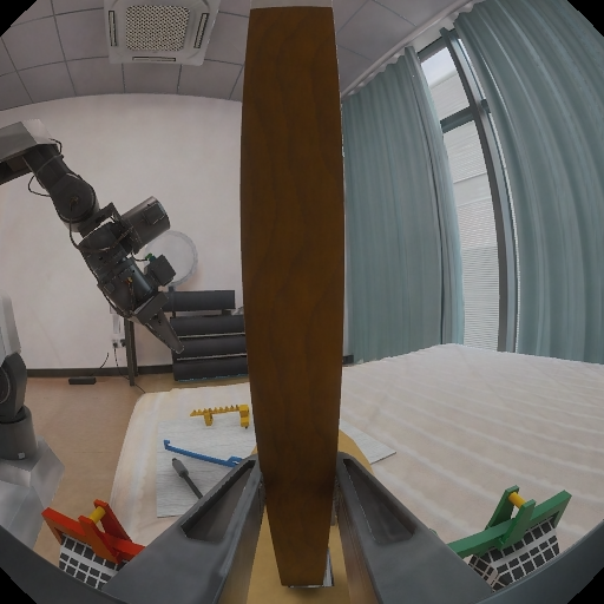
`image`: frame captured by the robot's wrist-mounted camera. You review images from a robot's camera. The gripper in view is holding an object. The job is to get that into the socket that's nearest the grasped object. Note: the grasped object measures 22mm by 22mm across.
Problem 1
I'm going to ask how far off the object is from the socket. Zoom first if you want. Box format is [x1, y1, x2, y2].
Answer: [190, 434, 360, 604]
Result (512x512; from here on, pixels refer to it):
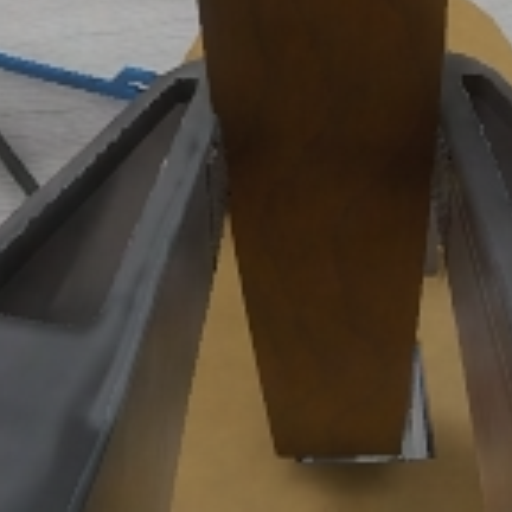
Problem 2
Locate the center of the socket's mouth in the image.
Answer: [363, 399]
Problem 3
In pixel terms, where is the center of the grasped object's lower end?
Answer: [338, 412]
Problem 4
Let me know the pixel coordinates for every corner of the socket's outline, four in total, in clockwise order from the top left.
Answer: [301, 344], [420, 340], [434, 457], [297, 462]
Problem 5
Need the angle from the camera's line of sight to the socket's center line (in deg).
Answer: 34
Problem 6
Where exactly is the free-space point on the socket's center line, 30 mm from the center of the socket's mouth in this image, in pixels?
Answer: [361, 313]
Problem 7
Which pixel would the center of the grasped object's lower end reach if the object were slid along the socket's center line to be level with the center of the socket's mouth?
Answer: [338, 420]
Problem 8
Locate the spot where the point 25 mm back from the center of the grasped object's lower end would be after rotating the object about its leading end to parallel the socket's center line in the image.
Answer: [334, 341]
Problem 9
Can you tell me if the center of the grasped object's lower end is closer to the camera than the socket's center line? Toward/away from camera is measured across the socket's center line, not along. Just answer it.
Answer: yes
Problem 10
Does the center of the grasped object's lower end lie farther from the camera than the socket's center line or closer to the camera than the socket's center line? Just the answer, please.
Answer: closer
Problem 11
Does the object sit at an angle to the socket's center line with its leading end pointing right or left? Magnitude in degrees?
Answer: 1° left
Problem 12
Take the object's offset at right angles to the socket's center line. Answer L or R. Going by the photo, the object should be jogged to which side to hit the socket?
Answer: R
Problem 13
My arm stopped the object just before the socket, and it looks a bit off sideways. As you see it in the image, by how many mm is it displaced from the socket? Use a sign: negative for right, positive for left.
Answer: +4.8 mm
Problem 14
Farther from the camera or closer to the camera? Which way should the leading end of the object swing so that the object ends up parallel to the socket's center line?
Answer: closer
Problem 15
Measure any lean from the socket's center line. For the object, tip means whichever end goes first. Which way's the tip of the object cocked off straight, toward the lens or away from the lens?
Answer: Away
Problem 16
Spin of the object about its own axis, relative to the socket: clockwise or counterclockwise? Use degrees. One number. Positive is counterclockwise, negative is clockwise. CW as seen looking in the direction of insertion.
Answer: 0
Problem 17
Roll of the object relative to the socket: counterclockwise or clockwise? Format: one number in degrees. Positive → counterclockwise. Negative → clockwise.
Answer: 0
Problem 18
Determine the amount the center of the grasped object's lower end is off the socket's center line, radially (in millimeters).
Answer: 7.0
